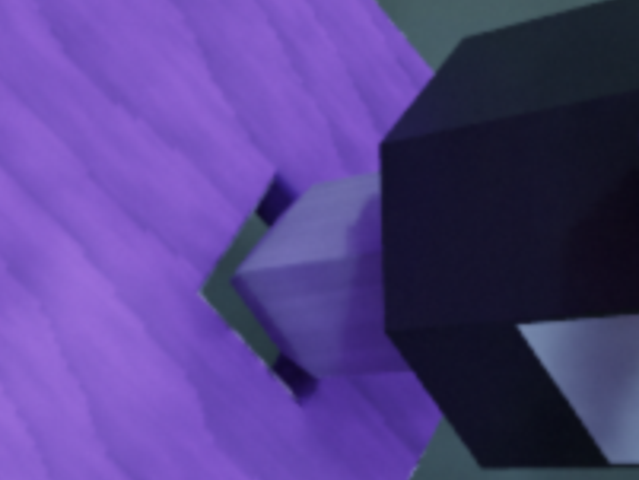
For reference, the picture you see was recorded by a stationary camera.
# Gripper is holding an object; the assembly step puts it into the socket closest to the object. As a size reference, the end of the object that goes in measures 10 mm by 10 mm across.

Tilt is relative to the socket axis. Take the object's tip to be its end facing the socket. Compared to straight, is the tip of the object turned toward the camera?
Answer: Yes

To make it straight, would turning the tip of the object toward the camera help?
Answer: No

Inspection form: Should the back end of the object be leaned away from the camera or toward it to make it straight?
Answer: The back end should be leaned 2° toward the camera.

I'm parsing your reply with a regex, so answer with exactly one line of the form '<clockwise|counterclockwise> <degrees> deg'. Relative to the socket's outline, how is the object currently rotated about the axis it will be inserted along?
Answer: clockwise 6 deg

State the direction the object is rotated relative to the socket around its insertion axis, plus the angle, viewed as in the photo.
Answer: clockwise, 6°

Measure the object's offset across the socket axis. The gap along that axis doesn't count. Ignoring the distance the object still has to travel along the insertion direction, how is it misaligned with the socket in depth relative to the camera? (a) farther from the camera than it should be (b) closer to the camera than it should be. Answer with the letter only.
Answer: b

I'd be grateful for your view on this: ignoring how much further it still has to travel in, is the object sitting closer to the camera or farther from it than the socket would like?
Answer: closer
